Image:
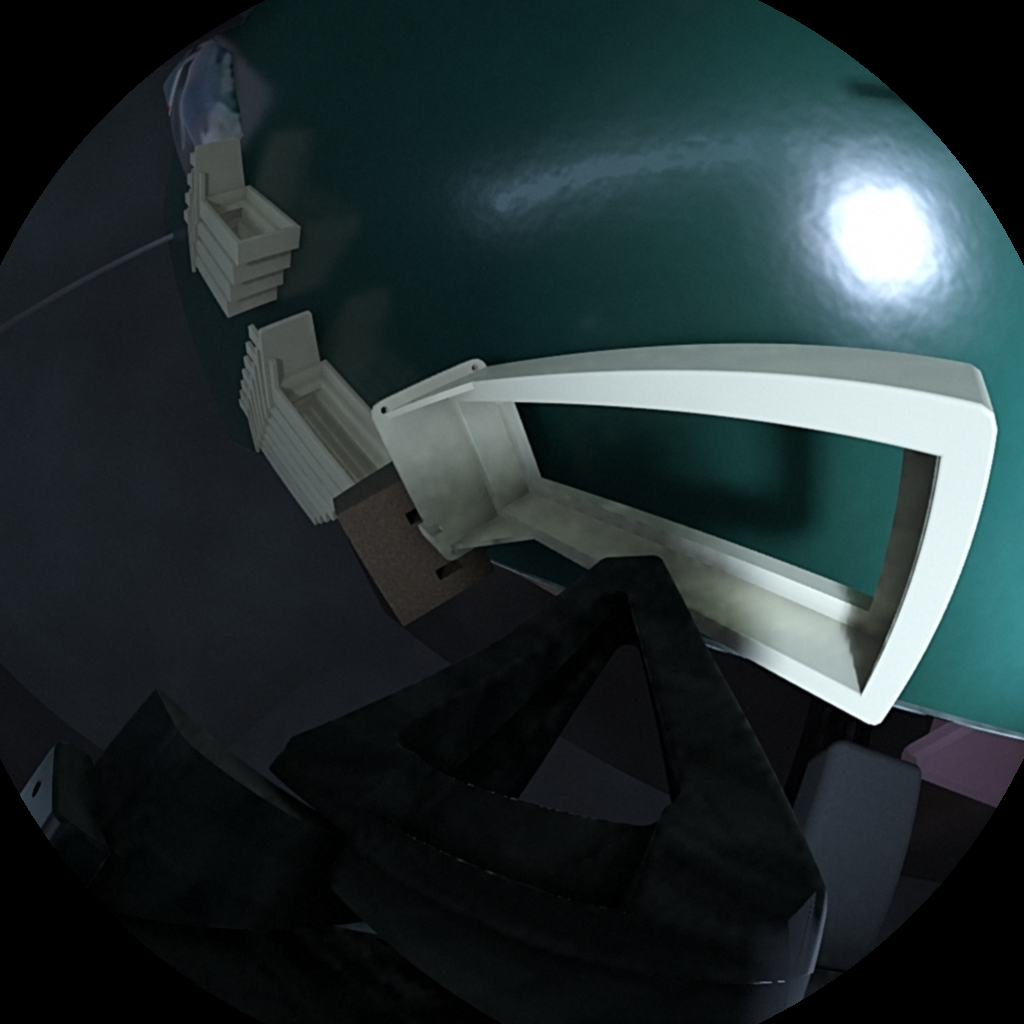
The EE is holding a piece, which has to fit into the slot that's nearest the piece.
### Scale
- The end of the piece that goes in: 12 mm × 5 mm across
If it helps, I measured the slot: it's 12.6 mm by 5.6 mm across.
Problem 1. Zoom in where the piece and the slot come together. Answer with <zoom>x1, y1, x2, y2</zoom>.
<zoom>380, 470, 480, 570</zoom>
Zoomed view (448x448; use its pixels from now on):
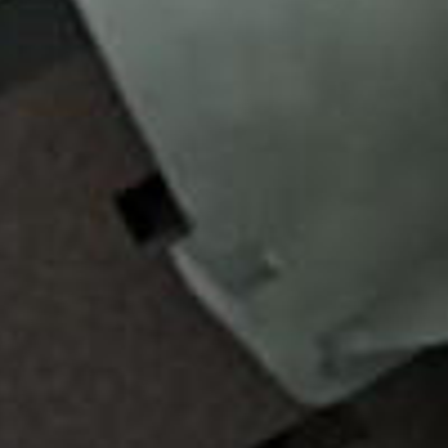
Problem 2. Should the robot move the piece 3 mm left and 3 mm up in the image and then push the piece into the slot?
Yes. It's already straight, so go ahead.
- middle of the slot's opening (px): [184, 189]
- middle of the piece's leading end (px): [236, 234]
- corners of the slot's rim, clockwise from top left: [111, 196], [231, 130], [255, 182], [137, 248]
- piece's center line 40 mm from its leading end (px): [417, 390]
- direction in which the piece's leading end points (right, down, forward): [-0.49, -0.25, 0.83]
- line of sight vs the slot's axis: 20.9 degrees
